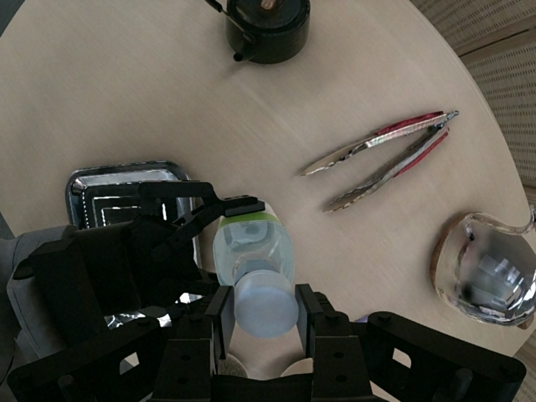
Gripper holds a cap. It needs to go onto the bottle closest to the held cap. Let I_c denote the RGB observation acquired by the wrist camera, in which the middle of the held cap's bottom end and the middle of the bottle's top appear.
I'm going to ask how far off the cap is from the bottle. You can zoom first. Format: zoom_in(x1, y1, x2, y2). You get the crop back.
zoom_in(220, 220, 340, 340)
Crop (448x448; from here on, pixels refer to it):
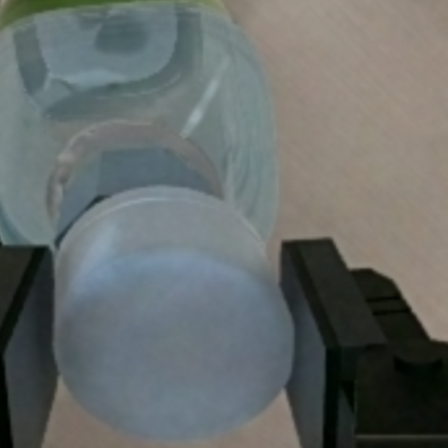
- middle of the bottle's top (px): (137, 264)
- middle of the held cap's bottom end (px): (162, 281)
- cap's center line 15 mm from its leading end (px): (162, 338)
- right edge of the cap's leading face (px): (271, 281)
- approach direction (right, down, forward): [-0.02, -0.19, 0.98]
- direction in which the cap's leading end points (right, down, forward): [-0.01, -0.16, 0.99]
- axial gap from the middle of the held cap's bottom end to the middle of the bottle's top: 11.0 mm
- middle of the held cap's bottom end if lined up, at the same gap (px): (136, 302)
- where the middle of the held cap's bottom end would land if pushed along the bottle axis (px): (162, 244)
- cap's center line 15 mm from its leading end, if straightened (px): (163, 340)
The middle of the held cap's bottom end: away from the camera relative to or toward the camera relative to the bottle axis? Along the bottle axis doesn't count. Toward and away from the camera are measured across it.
toward
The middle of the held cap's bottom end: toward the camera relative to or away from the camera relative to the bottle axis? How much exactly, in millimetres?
3.8 mm toward
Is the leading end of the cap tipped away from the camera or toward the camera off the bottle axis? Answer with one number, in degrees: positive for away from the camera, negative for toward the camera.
2
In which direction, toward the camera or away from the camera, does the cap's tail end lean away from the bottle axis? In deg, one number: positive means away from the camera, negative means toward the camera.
-2
